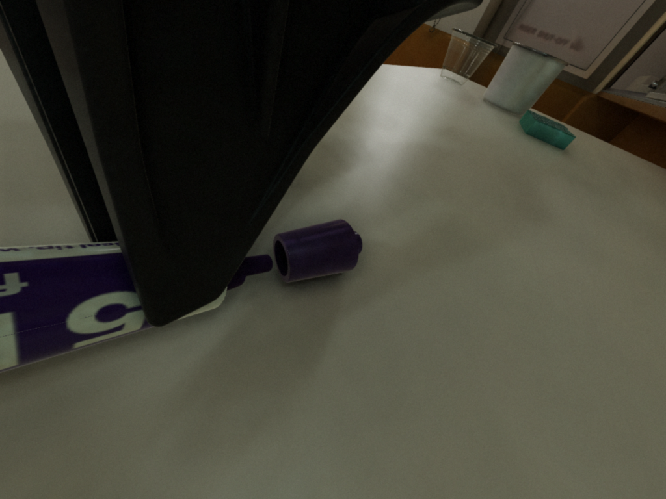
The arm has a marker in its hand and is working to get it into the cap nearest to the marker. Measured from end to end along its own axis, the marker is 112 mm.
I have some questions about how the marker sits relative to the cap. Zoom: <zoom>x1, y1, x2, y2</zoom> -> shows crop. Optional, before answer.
<zoom>220, 190, 320, 290</zoom>
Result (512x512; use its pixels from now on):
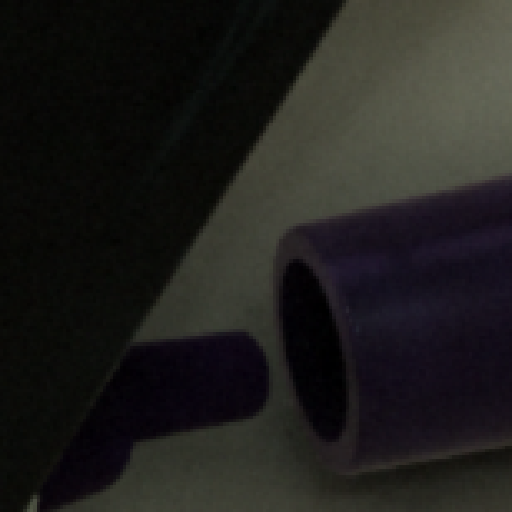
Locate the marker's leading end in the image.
(267, 370)
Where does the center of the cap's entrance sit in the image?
(312, 351)
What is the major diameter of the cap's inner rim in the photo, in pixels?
187 px
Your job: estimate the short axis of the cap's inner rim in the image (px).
56 px
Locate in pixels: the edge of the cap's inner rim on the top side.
(292, 259)
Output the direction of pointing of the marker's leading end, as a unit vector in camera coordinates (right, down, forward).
[0.57, -0.09, 0.82]
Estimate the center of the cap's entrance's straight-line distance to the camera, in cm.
7.8 cm
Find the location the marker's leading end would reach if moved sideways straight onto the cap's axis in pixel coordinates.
(254, 363)
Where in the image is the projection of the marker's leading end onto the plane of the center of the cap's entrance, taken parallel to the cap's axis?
(326, 357)
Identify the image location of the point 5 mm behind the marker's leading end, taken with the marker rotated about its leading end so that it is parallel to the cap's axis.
(178, 389)
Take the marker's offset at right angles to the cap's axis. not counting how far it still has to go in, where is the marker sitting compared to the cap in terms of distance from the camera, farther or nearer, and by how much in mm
nearer, 2.5 mm
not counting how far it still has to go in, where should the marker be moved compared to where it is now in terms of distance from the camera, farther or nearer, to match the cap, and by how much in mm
farther, 2.5 mm
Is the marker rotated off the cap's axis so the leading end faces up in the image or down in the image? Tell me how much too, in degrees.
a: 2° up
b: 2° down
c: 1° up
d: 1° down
b
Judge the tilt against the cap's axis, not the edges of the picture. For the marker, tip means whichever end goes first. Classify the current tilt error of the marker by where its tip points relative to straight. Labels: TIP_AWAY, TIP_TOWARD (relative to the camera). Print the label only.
TIP_AWAY
